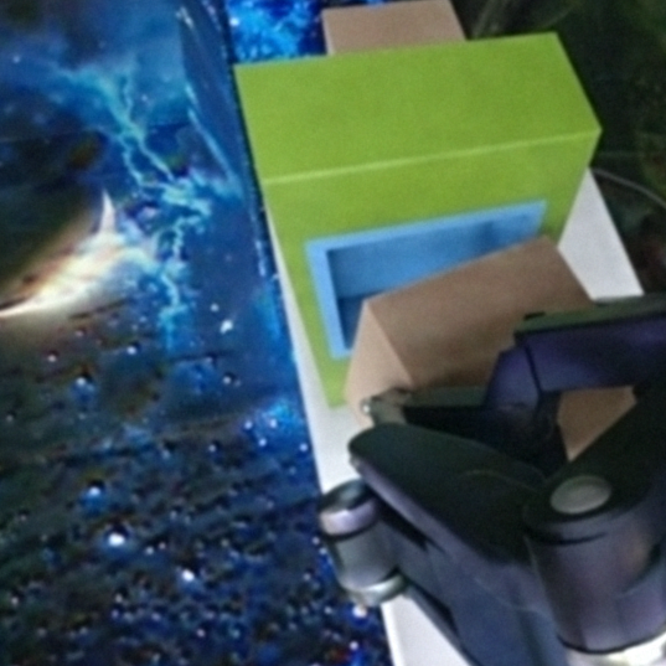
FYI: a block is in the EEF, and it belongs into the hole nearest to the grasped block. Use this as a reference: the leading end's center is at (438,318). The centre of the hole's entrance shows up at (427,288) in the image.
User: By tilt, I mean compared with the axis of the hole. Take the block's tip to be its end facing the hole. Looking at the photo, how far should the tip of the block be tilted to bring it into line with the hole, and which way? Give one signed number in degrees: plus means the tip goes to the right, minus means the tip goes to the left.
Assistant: 13°
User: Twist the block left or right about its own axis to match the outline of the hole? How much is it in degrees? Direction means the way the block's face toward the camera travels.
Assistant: left, 9°
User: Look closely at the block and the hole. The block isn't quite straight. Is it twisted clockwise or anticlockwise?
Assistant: clockwise
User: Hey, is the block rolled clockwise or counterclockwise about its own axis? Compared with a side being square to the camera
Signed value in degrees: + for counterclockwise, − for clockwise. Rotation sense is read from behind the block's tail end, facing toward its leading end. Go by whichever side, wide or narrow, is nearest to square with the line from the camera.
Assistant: -25
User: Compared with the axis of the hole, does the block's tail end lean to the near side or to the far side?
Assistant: far side
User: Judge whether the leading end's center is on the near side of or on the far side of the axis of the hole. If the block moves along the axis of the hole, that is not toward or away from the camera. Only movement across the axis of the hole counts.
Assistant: near side
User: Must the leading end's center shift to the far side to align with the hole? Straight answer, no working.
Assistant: yes
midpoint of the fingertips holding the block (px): (487,374)
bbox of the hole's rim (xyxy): [325, 214, 528, 350]
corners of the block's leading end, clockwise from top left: (362,298), (547,231), (487,331), (342,394)
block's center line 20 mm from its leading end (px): (472,374)
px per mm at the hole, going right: 3.1
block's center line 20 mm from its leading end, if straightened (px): (457,378)
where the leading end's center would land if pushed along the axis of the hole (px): (422,268)
